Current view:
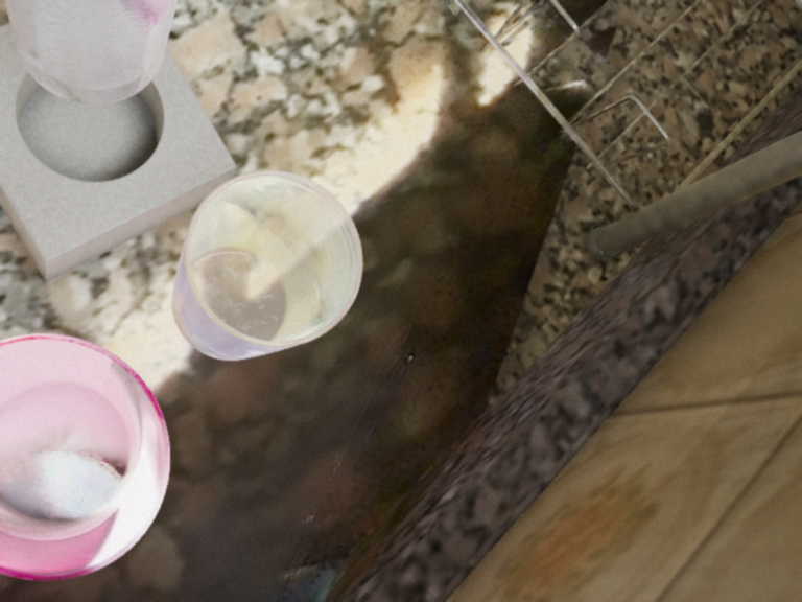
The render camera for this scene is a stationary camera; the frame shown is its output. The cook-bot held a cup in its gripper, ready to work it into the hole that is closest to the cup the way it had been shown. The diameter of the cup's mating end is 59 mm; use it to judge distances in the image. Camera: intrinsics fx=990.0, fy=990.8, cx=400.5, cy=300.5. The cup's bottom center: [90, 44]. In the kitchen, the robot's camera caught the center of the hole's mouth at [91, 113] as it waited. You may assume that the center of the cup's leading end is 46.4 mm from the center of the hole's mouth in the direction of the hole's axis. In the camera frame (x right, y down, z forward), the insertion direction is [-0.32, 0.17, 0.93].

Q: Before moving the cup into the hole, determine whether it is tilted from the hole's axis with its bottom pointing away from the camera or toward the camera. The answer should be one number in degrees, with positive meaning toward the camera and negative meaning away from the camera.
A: +10
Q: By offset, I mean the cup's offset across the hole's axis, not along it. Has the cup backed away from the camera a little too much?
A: Yes
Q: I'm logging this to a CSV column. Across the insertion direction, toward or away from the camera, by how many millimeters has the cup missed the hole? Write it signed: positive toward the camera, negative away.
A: -11.0
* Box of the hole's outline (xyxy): [15, 45, 164, 181]
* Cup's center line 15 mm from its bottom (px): [91, 21]
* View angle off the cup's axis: 33°
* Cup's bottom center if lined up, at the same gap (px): [95, 72]
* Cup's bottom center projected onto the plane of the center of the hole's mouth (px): [87, 88]
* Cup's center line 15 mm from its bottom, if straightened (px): [92, 28]
